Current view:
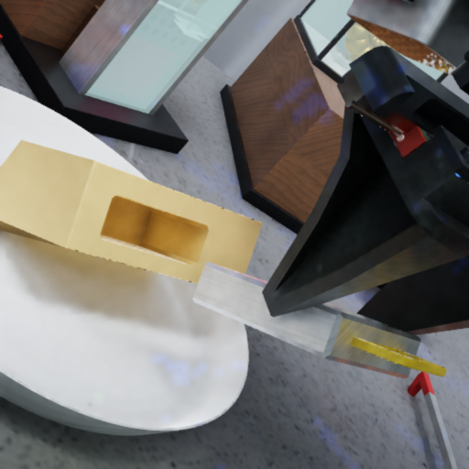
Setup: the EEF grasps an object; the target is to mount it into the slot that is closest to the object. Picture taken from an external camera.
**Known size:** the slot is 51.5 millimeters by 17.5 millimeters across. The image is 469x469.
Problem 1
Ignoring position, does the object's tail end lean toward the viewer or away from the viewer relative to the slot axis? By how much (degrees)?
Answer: Toward, 1°
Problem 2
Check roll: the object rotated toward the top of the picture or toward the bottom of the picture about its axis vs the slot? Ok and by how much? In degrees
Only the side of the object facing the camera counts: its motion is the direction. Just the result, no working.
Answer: Up, 1°
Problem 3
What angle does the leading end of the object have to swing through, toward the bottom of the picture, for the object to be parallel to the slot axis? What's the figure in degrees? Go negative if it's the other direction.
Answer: 0
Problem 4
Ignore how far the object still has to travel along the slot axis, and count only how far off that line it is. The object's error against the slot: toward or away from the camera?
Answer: Away
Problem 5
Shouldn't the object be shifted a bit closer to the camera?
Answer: Yes
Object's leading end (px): (240, 293)
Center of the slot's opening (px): (157, 232)
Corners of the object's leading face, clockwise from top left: (203, 260), (287, 287), (274, 324), (189, 300)
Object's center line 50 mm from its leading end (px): (334, 330)
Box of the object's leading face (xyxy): [189, 260, 287, 324]
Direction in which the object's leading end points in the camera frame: [-0.66, -0.22, 0.72]
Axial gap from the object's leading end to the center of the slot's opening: 22 mm
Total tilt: 1°
